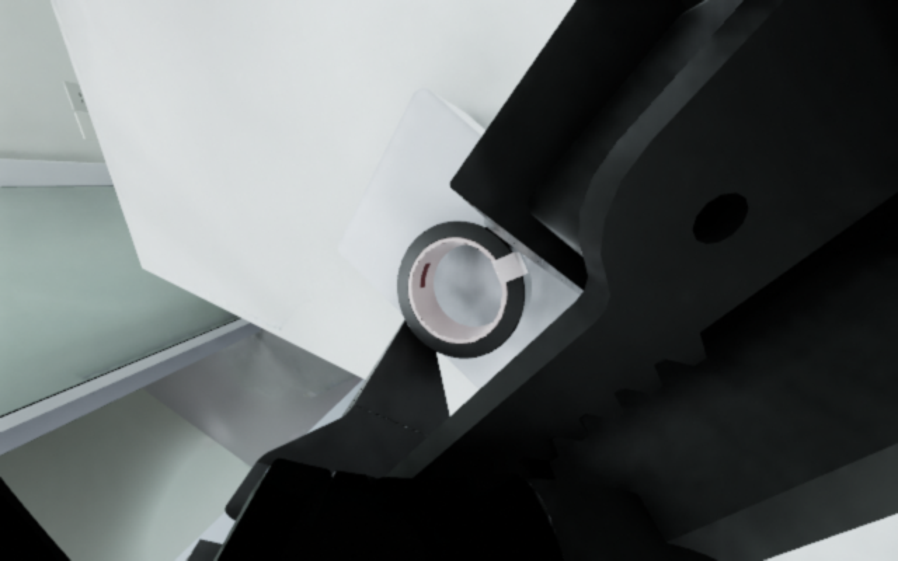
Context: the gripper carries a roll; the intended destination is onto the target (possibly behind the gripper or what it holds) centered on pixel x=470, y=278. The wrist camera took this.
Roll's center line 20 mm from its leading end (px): x=453, y=291
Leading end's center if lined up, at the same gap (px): x=460, y=287
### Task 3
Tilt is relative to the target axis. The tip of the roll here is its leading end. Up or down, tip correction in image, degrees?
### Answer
Up 13°
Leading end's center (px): x=470, y=285
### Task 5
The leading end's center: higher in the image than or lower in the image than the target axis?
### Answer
Higher
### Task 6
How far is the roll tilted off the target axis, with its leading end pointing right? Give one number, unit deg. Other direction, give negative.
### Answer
2
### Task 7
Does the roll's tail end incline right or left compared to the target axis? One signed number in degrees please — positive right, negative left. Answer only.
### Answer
-2
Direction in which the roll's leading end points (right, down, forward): [0.41, -0.09, 0.91]
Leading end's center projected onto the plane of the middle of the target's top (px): x=479, y=276
